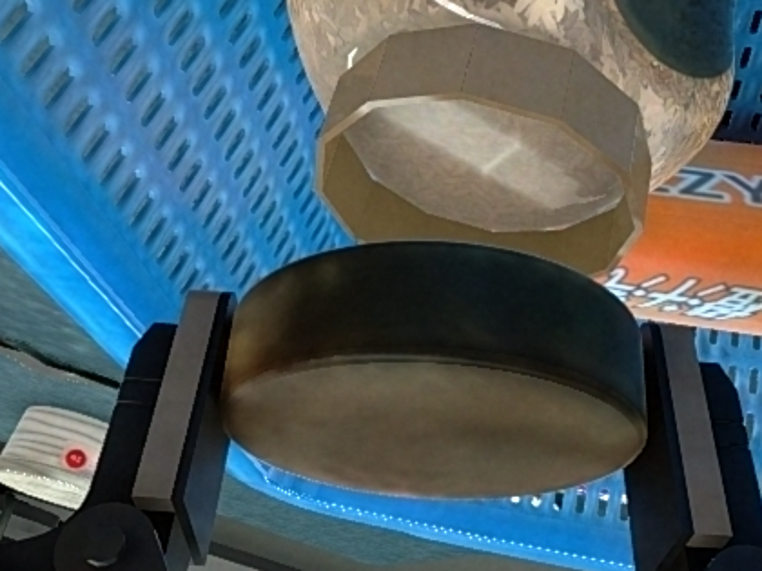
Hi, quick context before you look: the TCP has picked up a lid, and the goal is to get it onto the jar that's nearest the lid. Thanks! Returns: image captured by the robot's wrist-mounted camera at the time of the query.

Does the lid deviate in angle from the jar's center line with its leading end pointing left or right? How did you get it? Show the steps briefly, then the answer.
Leading end at x=435, y=343
10 mm back along its center line: x=432, y=400
If it were straight, that would be at x=422, y=398
The difference has a component of 10.4 px right
At about 6.28 px/mm, that's 10.4 / 6.28 = 1.7 mm
Its tail end leans asin(1.7 / 10) = 10° that way, so its leading end points left
=> Left
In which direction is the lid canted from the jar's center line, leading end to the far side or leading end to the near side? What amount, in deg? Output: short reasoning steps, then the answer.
Leading end at x=435, y=343
10 mm back along its center line: x=432, y=400
If it were straight, that would be at x=422, y=398
The difference has a component of 0.4 px to the near side
At about 2.23 px/mm, that's 0.4 / 2.23 = 0.2 mm
Its tail end leans asin(0.2 / 10) = 1° that way, so its leading end points to the far side
=> Far side, 1°
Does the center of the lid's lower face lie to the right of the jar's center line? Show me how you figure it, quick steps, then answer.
Leading end at x=435, y=343, jar at x=471, y=208
Gap along the axis ≈ 26.8 mm
Pushed straight on, it lands at x=467, y=210
Its miss has a component of 3.4 px left
Scale that way ≈ 5.64 px/mm
Offset = 3.4 / 5.64 = 0.6 mm
=> No
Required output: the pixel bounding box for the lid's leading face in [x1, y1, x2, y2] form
[235, 236, 641, 414]
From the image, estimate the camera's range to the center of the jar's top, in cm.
15.4 cm
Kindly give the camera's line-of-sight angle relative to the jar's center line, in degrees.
56°
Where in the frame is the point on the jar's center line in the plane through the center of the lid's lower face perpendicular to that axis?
x=439, y=342
